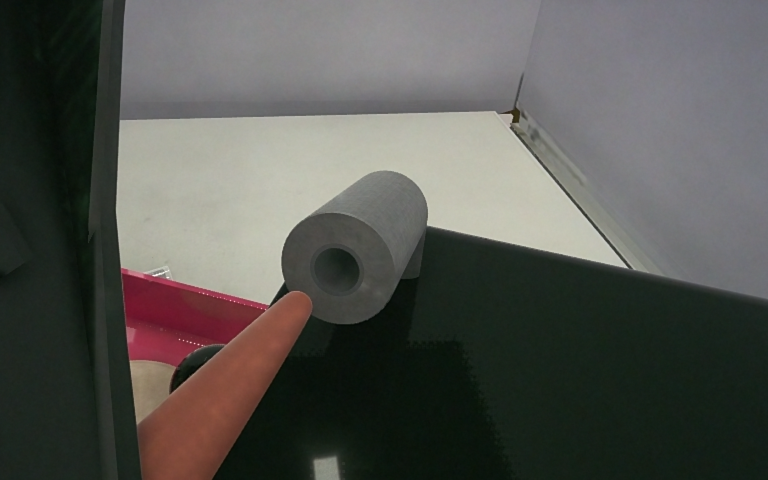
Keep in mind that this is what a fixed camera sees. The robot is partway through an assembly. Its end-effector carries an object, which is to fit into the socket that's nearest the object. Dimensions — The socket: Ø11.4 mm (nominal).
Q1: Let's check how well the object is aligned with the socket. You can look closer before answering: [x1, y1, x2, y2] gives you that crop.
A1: [150, 150, 380, 380]
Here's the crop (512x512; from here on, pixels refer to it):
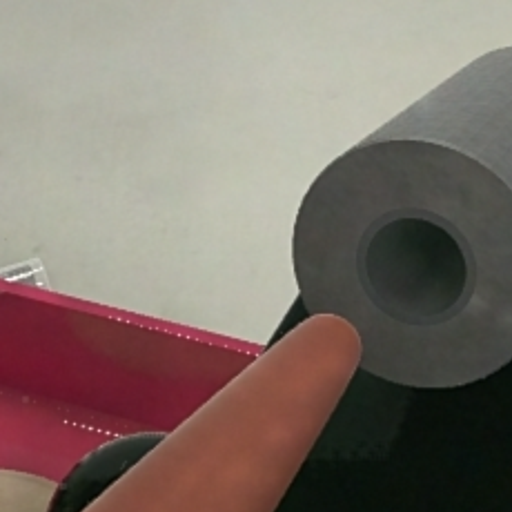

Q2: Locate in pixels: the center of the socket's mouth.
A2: (415, 267)

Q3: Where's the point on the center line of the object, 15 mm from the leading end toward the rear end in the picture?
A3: (267, 418)

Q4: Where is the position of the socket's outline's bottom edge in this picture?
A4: (417, 316)

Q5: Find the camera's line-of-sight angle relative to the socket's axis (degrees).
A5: 27

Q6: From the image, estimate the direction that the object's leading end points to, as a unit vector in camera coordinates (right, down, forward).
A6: [0.20, -0.30, 0.93]

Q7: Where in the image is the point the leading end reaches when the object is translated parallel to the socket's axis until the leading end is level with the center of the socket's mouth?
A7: (402, 263)
